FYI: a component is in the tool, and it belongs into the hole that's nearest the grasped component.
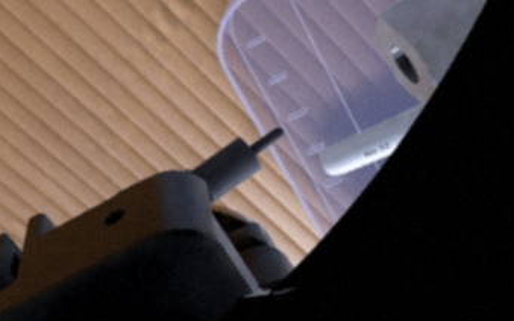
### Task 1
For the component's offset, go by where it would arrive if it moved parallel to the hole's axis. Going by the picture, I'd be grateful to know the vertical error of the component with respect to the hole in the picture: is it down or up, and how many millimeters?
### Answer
Up, 3.0 mm
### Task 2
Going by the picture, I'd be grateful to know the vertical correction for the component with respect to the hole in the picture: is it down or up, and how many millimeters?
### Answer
Down, 3.0 mm
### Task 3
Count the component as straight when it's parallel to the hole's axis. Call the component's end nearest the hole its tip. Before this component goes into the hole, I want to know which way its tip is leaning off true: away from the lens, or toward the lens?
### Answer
Away from the lens
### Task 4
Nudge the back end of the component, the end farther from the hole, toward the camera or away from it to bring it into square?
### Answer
Away from it
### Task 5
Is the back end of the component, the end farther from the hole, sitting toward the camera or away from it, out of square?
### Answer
Toward the camera
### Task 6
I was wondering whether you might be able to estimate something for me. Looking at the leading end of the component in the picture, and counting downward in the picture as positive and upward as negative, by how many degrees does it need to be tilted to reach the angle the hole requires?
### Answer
+2°
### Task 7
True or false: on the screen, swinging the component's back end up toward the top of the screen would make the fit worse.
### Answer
False
